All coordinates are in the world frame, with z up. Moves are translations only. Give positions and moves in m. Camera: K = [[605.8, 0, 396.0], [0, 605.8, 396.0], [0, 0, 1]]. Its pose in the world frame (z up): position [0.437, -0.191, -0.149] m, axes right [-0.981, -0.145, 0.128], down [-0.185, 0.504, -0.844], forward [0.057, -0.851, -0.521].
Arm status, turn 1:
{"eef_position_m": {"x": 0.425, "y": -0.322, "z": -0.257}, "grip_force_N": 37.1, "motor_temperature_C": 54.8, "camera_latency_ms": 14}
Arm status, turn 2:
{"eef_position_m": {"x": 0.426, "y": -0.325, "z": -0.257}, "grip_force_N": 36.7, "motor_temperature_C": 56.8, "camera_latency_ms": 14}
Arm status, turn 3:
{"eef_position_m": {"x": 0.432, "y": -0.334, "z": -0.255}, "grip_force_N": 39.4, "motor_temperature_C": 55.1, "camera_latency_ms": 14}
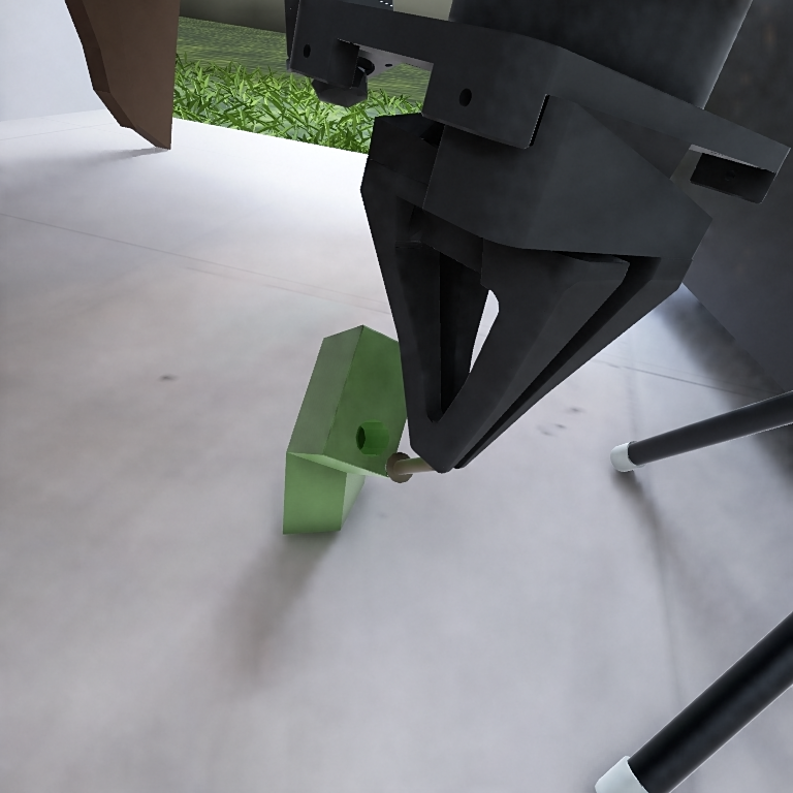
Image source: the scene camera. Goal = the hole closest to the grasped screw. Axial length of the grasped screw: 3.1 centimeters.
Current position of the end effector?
{"x": 0.432, "y": -0.334, "z": -0.255}
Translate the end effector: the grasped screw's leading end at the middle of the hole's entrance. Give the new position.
{"x": 0.442, "y": -0.347, "z": -0.254}
